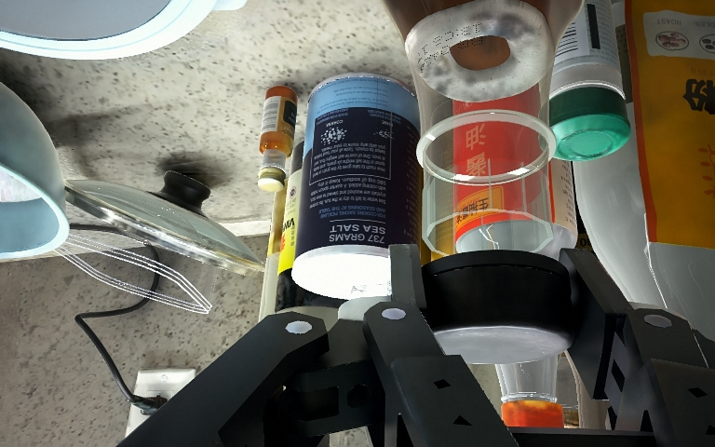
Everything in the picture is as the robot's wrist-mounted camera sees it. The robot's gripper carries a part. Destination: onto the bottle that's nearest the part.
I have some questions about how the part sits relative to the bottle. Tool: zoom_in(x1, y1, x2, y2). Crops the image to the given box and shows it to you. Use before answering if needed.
zoom_in(340, 160, 600, 420)
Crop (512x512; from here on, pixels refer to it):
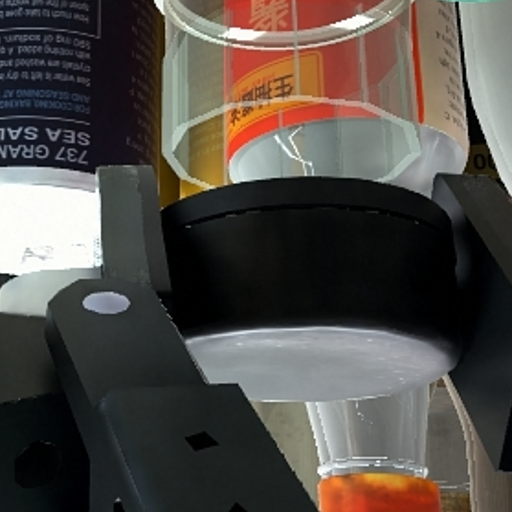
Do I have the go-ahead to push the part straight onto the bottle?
Yes. It's lined up and straight, so push it straight on.
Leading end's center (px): (293, 233)
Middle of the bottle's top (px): (290, 152)
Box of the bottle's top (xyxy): [162, 95, 421, 200]
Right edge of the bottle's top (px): (422, 148)
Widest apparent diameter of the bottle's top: 258 px
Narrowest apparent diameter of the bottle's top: 104 px
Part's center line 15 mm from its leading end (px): (300, 344)
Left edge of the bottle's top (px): (162, 157)
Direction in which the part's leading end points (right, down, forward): [0.04, -0.90, 0.44]
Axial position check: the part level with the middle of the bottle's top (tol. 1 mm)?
No
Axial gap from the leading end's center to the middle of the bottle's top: 12 mm
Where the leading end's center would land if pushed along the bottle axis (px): (290, 152)
